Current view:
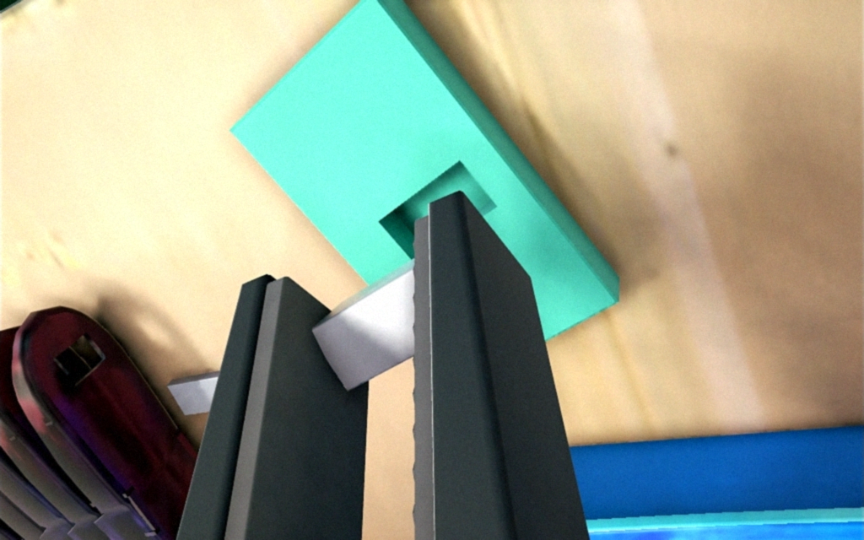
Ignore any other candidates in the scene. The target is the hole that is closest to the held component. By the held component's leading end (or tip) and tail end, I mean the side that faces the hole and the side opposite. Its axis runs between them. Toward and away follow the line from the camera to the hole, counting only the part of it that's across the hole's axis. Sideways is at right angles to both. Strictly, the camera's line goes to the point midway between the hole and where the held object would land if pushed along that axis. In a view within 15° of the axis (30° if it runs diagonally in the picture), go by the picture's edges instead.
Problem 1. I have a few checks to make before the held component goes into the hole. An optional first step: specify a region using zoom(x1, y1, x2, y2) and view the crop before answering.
zoom(330, 80, 680, 430)
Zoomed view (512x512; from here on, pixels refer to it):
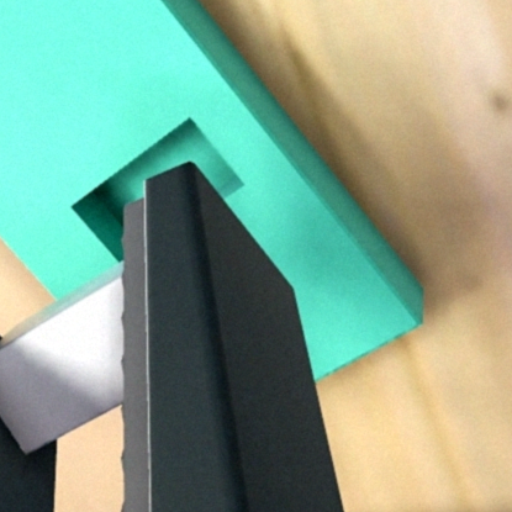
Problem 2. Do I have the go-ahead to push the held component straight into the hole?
No. Swing the held component's tail end 7° to the right and 8° further from the camera, pivoting on its leading end. Roll it 4° anticlockwise, as seen from its tail end. Shift the held component 3.3 mm to the left and 2.0 mm further from the camera. Then push it straight in.
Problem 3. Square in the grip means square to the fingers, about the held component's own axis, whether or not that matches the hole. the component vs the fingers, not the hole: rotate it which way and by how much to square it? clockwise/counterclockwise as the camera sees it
clockwise, 9°
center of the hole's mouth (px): (155, 196)
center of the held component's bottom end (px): (119, 321)
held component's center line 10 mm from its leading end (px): (84, 358)
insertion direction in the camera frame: [0.24, -0.47, 0.85]
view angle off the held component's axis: 28°
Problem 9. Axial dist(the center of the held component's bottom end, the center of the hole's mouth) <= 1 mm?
no
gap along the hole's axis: 31.2 mm
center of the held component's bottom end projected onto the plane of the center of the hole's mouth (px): (184, 196)
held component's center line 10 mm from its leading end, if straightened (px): (90, 376)
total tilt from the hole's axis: 11°
